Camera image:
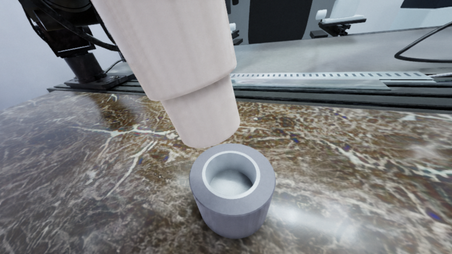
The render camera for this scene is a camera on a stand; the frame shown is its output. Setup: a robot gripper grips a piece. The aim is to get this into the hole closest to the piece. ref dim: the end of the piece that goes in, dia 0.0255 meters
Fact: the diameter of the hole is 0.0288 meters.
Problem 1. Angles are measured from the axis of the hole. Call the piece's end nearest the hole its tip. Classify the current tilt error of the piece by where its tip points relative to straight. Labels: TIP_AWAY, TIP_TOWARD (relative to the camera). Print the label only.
TIP_TOWARD
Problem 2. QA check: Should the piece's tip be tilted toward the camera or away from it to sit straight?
The tip should be tilted 7° away from the camera.
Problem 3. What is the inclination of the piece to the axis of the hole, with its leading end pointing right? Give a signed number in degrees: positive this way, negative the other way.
11
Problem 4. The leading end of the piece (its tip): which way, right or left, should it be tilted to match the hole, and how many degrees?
Left, 11°
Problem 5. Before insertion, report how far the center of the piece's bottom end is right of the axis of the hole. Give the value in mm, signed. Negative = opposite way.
-7.2
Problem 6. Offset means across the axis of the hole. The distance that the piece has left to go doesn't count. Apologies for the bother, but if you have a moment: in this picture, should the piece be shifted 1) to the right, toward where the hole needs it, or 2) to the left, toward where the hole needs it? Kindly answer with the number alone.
1
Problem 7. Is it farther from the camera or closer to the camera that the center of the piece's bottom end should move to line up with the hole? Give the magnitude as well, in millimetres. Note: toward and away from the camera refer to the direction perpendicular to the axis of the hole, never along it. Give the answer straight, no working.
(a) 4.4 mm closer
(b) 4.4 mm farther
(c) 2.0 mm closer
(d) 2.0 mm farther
d
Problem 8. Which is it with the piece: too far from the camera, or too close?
Too close to the camera, 2.0 mm.
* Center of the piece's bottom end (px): (210, 129)
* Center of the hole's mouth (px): (230, 171)
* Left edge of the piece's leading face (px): (183, 137)
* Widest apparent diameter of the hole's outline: 51 px
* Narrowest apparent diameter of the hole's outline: 42 px
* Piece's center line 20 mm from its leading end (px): (192, 82)
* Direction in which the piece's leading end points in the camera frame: [0.32, 0.80, 0.51]
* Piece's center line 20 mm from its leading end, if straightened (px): (203, 81)
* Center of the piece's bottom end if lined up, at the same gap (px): (227, 124)
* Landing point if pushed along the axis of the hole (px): (217, 175)
